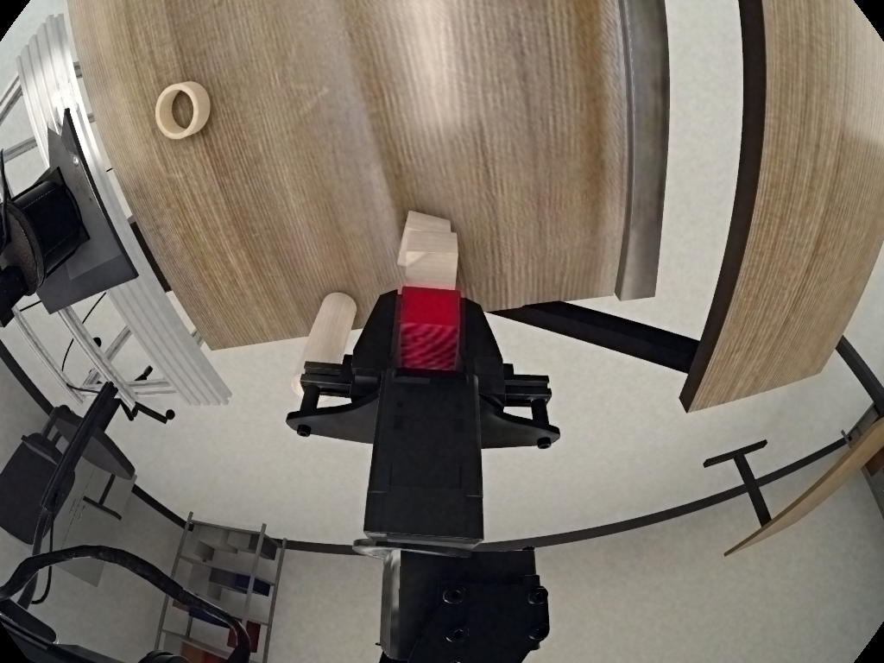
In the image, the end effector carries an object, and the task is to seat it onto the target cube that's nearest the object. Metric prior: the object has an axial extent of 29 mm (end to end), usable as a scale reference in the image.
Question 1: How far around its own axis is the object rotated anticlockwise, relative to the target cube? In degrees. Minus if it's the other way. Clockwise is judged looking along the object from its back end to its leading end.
-2
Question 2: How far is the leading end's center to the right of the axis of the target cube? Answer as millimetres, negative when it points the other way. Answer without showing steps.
0.0
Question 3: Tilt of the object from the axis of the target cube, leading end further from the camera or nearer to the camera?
Further
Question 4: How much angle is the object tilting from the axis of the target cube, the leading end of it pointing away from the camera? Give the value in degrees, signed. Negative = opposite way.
4
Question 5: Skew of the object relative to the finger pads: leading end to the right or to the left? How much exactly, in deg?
0°
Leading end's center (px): [429, 312]
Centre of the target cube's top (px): [431, 274]
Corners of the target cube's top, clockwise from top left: [405, 251], [458, 253], [454, 296], [405, 294]
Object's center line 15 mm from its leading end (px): [428, 330]
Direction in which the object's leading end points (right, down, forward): [-0.01, -0.60, 0.80]
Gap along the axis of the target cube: 36.8 mm
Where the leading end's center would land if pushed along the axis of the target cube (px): [431, 274]
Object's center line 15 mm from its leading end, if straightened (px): [428, 332]
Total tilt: 4°
